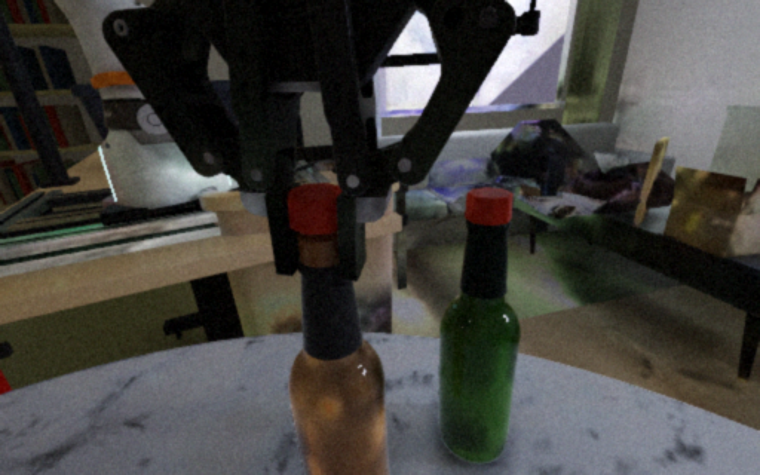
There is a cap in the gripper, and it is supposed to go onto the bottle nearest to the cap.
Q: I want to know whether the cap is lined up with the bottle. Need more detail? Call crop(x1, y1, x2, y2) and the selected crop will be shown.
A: crop(250, 130, 400, 280)
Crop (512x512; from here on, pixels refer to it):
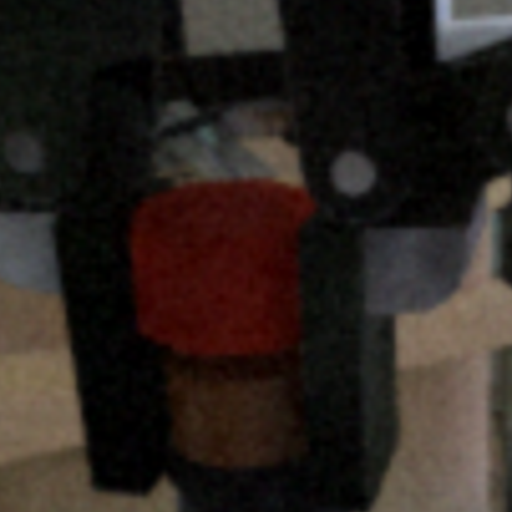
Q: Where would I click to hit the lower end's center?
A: (238, 313)
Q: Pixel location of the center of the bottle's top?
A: (246, 351)
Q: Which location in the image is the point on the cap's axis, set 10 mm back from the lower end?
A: (230, 238)
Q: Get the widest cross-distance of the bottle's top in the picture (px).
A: 165
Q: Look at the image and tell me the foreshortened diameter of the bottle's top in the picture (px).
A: 58
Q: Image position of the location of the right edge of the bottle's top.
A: (327, 341)
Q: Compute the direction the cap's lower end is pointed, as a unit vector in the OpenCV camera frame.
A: [0.00, 0.88, 0.47]
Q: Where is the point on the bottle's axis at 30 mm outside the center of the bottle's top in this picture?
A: (217, 108)
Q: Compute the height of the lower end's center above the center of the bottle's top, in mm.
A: 4.4
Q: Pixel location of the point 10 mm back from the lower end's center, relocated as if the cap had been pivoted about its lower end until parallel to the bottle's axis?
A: (228, 235)
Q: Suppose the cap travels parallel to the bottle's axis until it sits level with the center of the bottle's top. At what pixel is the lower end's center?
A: (242, 346)
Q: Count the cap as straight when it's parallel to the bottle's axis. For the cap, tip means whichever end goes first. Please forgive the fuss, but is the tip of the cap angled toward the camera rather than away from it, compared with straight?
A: No
